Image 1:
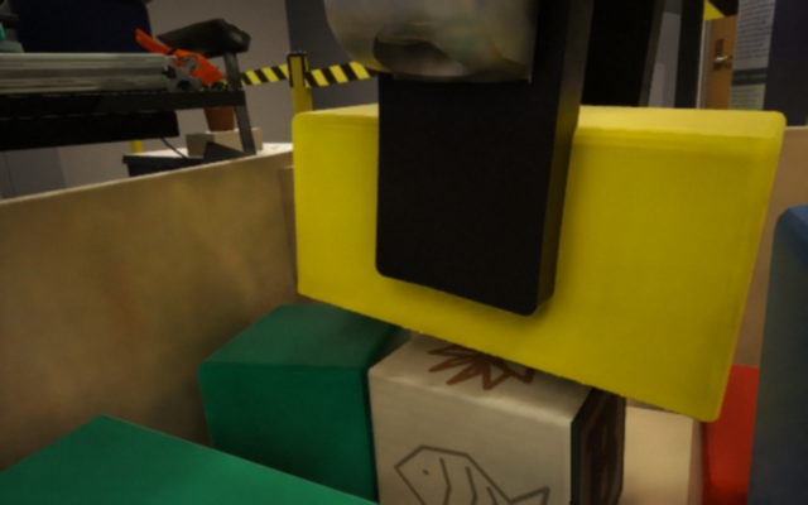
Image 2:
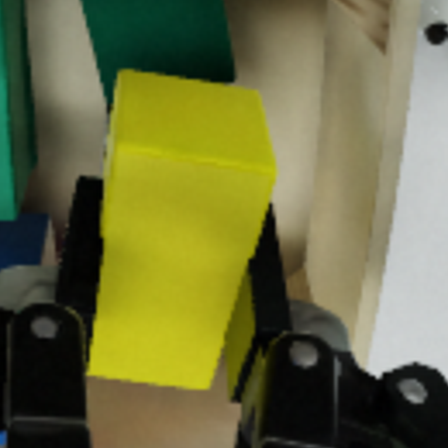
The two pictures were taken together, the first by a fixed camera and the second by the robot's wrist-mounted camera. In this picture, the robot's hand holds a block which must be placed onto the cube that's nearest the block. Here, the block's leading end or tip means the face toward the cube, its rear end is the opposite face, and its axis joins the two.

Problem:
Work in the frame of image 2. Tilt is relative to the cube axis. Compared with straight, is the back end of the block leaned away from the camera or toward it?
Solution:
Away from the camera
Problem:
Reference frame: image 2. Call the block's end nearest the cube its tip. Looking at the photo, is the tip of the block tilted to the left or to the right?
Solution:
To the right.
